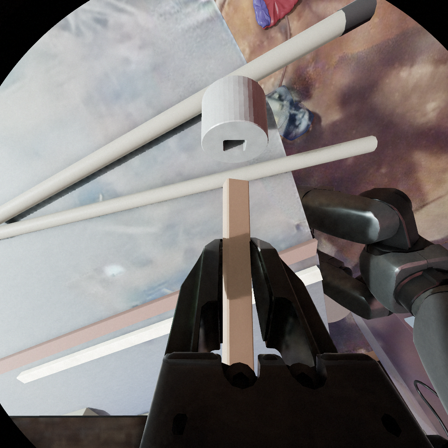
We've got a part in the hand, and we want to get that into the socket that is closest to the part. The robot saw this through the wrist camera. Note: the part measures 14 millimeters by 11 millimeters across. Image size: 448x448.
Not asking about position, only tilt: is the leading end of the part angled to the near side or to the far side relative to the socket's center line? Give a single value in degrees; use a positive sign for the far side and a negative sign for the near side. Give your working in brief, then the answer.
If it were straight, the part would be seen about 66° from end-on
It's seen about 65° from end-on
Its rear end leans 66 - 65 = 1° to the near side, so its leading end points to the far side
Final answer: +1
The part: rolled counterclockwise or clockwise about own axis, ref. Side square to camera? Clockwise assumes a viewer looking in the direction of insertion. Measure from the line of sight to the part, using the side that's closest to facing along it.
clockwise
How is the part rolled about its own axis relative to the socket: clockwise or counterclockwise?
clockwise
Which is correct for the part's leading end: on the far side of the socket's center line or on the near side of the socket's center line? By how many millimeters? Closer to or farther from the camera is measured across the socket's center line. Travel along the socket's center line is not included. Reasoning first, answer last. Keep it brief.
Leading end at (235, 183), socket at (234, 145)
Gap along the axis ≈ 28.8 mm
Pushed straight in, it lands at (234, 142)
Its miss has a component of 3.8 px to the near side
Scale that way ≈ 0.94 px/mm
Offset = 3.8 / 0.94 = 4.0 mm
Final answer: near side, 4.0 mm
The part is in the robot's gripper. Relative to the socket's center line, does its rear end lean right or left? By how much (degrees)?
left, 1°
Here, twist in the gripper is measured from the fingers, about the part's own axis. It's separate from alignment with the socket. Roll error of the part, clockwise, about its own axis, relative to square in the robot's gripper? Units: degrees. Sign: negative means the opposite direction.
+15
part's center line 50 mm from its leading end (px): (236, 265)
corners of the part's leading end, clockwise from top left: (227, 178), (249, 180), (242, 188), (222, 185)
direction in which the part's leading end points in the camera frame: [0.00, -0.98, 0.21]
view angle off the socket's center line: 55°
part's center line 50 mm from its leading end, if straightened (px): (237, 265)
